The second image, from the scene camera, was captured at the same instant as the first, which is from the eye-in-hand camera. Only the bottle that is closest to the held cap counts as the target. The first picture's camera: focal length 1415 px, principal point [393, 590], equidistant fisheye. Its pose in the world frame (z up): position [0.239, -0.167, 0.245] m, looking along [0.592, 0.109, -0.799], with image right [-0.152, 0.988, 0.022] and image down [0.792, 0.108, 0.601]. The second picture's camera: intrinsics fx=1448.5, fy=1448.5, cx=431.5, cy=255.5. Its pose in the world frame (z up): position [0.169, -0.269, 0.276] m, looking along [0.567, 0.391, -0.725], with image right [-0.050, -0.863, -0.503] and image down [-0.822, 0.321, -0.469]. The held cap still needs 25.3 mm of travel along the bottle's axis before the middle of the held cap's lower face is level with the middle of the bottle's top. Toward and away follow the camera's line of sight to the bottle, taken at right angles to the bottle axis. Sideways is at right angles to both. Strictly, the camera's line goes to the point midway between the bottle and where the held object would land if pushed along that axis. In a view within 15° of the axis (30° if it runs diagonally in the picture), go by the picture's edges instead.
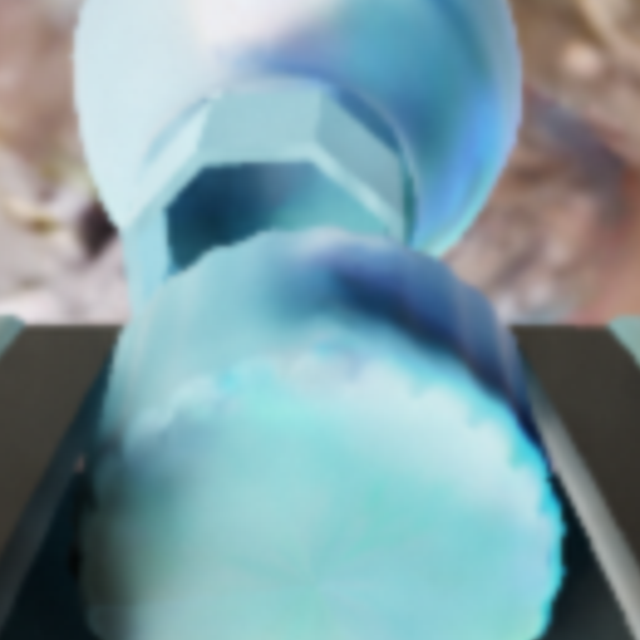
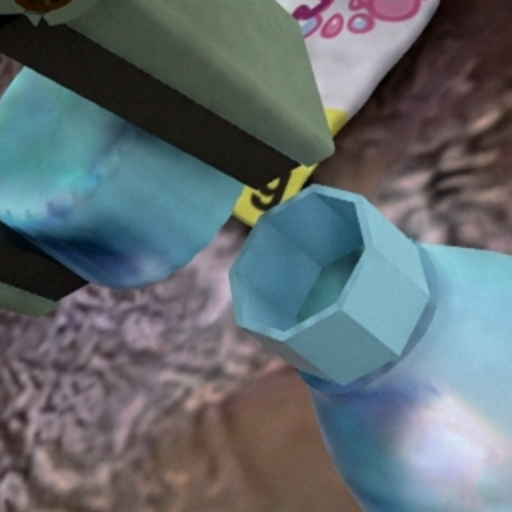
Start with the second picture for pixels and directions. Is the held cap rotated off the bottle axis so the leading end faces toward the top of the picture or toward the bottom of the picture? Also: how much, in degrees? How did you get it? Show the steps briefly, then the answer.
Leading end at [162, 188]
10 mm back along its center line: [112, 151]
If it were straight, that would be at [113, 150]
The difference has a component of 1.4 px toward the bottom of the picture
At about 7.62 px/mm, that's 1.4 / 7.62 = 0.2 mm
Its tail end leans asin(0.2 / 10) = 1° that way, so its leading end points toward the top of the picture
Final answer: up, 1 deg
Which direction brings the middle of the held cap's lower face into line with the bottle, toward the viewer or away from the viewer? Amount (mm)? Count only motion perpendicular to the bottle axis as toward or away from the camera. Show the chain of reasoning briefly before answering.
The second picture: leading end at [162, 188], bottle at [298, 260]
The first picture: leading end at [317, 423], bottle at [266, 278]
Let g be the gap along the axis, d the offset away from the second picture's camera, and s the offset downward in the second picture
s ≈ 4.2 mm
In the second picture it looks 20.5 mm out along the axis: 0.74 g + 0.68 d - 0.01 s = 20.5
In the first picture it looks 5.1 mm across the axis (right is positive): 0.66 d + 0.75 s = 5.1
Solving: g = 25.0 mm, d = 3.0 mm
Final answer: toward, 3.0 mm
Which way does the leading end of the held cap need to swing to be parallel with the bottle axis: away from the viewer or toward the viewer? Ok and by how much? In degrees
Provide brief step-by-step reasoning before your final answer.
If it were straight, the held cap would be seen about 53° from end-on
It's seen about 54° from end-on
Its tail end leans 54 - 53 = 1° away from the viewer, so its leading end points toward the viewer
Final answer: away, 1 deg
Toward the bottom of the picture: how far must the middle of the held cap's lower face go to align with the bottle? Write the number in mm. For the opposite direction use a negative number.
-4.2
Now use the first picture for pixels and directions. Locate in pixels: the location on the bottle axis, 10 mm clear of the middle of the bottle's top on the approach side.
[259, 328]
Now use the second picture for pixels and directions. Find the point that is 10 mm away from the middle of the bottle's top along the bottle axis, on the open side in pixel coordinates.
[258, 227]
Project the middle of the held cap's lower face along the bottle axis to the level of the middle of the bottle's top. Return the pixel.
[270, 273]
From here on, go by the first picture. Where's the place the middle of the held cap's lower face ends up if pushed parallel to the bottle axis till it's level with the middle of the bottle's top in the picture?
[324, 280]
